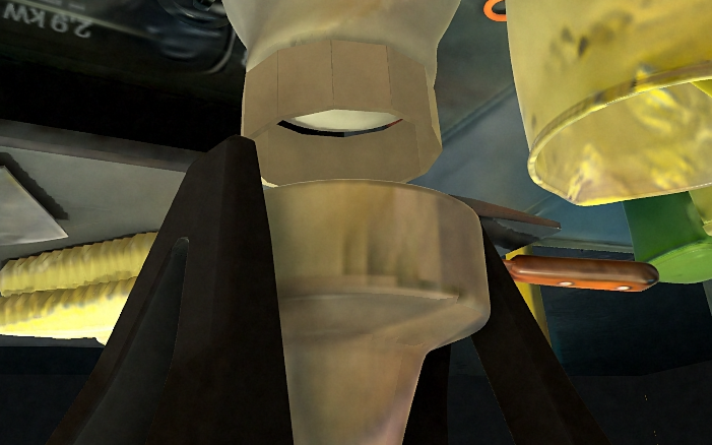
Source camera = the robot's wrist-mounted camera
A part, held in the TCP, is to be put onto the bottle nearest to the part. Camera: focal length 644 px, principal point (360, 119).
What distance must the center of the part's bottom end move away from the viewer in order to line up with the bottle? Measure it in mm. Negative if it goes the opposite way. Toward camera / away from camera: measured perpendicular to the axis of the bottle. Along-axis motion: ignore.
10.1
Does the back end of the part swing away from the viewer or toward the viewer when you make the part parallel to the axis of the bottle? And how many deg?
Away, 1.1 degrees
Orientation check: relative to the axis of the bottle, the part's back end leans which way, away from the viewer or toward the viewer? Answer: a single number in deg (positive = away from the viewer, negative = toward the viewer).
-1.1
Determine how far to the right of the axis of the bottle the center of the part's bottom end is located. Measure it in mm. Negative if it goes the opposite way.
0.3
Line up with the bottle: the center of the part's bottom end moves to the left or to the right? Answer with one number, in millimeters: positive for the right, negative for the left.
-0.3
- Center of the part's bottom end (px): (345, 227)
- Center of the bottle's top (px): (340, 157)
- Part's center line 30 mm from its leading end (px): (356, 427)
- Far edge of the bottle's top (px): (342, 197)
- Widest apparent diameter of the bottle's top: 199 px
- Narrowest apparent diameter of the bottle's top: 90 px
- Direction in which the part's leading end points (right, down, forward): [-0.06, -0.86, 0.51]
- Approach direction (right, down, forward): [-0.06, -0.87, 0.50]
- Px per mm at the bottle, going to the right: 5.2
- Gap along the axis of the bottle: 18.1 mm
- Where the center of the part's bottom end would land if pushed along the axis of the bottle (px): (341, 132)
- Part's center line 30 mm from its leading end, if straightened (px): (355, 427)
